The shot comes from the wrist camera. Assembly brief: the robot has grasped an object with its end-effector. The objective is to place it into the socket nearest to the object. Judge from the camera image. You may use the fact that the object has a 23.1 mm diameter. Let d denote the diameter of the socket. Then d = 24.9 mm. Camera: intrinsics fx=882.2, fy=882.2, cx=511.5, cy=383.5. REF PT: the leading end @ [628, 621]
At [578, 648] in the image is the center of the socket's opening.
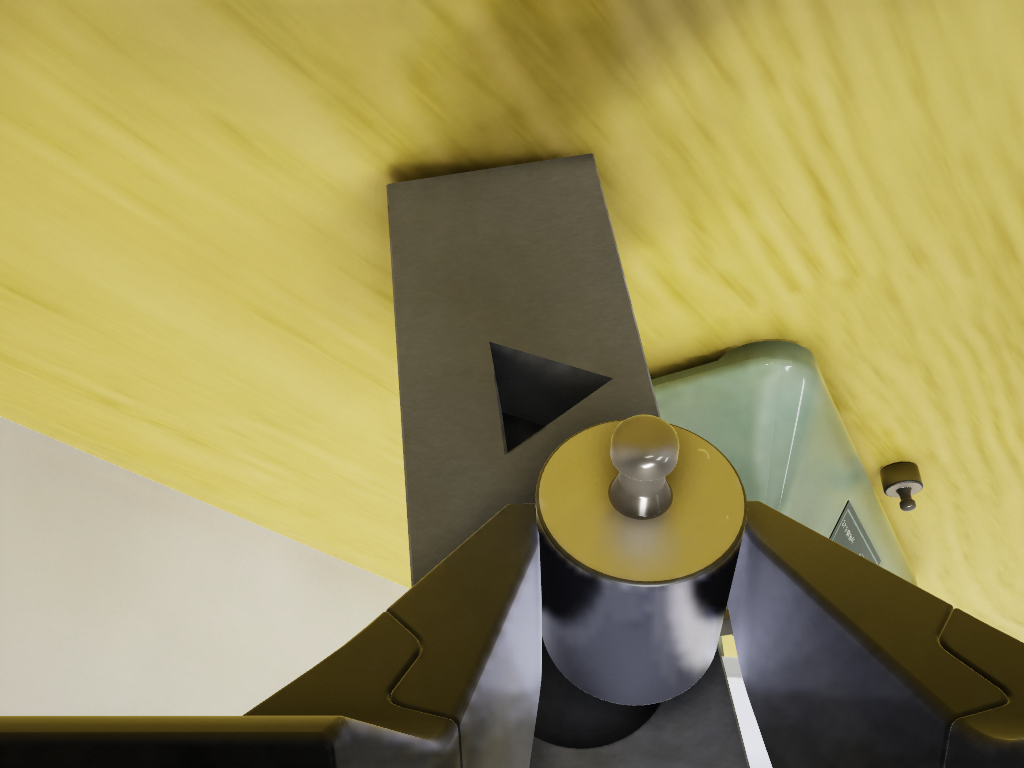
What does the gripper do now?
Tilt the object's rear end 12 degrees nearer to the camera, pivoting on its leading end. Shift the object 6.6 mm to the left and 3.0 mm nearer to the camera. Then guide it straight in.
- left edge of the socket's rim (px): [485, 645]
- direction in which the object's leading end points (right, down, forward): [0.04, 0.71, 0.70]
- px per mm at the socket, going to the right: 7.6
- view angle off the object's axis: 31 degrees
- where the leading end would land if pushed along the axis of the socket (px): [628, 628]
